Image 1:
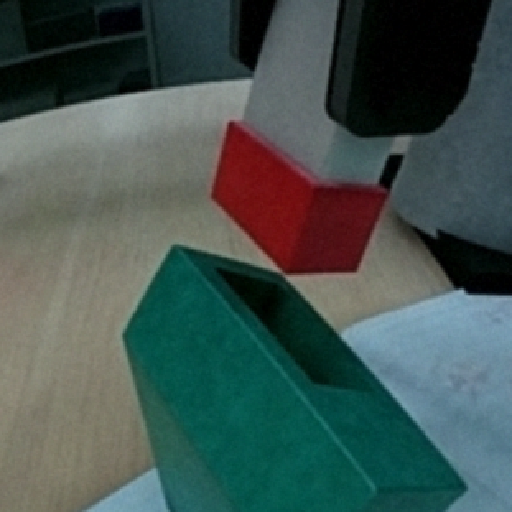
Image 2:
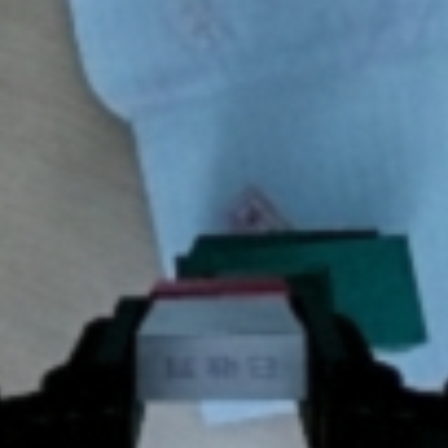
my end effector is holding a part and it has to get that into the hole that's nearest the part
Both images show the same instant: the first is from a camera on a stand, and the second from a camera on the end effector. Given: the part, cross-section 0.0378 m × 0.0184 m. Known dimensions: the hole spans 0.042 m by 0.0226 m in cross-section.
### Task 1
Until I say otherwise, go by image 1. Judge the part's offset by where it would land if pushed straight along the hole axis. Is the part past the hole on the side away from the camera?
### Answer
Yes

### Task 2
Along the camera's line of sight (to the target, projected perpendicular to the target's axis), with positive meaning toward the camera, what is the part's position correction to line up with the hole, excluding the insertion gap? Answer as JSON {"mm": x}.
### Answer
{"mm": 7.8}

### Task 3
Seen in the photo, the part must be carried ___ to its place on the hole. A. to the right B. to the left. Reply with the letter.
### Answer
A

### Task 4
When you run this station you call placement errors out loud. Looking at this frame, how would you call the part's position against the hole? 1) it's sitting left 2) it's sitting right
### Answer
1

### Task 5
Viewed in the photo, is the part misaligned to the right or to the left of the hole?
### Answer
Left

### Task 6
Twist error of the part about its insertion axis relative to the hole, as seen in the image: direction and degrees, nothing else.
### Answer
clockwise 5°

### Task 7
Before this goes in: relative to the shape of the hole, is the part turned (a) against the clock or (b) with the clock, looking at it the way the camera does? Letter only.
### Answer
b

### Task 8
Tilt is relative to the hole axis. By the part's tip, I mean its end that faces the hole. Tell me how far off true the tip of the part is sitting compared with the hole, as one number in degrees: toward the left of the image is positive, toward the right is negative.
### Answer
-16°

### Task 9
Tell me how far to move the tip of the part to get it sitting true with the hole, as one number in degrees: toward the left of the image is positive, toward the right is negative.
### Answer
16°

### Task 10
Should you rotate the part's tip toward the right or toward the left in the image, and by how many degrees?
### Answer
Toward the left, 16°

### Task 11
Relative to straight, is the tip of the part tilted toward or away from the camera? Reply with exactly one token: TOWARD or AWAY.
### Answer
AWAY
